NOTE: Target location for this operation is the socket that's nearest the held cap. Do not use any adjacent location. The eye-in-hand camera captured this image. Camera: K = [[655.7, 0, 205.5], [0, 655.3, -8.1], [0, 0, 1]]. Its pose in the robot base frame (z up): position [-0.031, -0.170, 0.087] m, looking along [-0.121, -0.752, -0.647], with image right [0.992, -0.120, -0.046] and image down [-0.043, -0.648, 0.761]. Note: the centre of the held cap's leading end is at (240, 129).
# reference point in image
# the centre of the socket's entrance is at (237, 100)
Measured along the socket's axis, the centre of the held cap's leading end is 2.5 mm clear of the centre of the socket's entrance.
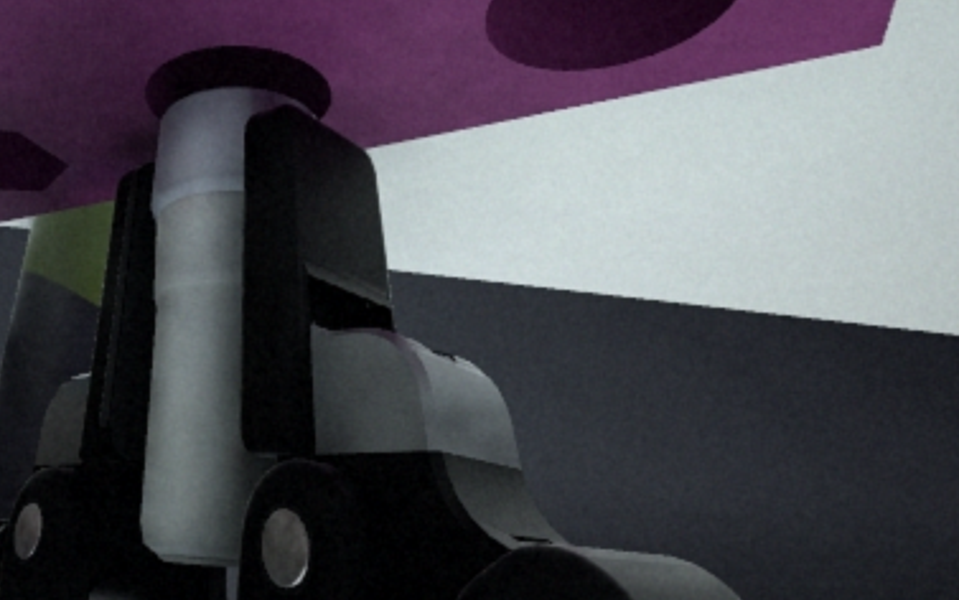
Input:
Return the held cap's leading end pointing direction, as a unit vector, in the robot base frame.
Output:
[0.01, -0.01, -1.00]

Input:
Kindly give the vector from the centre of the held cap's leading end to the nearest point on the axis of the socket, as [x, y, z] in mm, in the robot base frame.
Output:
[-0.1, 4.6, 0.0]

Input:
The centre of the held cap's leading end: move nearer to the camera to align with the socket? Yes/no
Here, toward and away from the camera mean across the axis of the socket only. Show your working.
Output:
Leading end at (240, 129), socket at (237, 100)
Gap along the axis ≈ 2.5 mm
Pushed straight in, it lands at (240, 115)
Its miss has a component of 14.9 px further from the camera
Scale that way ≈ 3.28 px/mm
Offset = 14.9 / 3.28 = 4.5 mm
Answer: Yes

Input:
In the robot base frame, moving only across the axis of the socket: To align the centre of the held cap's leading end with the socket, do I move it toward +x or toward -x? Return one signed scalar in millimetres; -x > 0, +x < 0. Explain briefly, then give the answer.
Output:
Move to the right ≈ -0.5 mm, along [1.00, -0.09, 0.00]
Move further from the camera ≈ -4.5 mm, along [-0.09, -1.00, 0.00]
x: -0.5 × 1.0 + -4.5 × -0.09 = -0.1 mm
Answer: 0.1

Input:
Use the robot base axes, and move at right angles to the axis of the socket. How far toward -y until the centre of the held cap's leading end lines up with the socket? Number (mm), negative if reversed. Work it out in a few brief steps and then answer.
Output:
Move to the right ≈ -0.5 mm, along [1.00, -0.09, 0.00]
Move further from the camera ≈ -4.5 mm, along [-0.09, -1.00, 0.00]
y: -0.5 × -0.09 + -4.5 × -1.0 = 4.5 mm
Answer: -4.5
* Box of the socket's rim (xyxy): [145, 45, 330, 143]
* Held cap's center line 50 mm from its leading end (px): (228, 544)
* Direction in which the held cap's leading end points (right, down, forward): [0.06, -0.76, 0.65]
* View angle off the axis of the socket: 59°
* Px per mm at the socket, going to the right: 6.5
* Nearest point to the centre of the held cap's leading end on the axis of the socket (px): (237, 114)
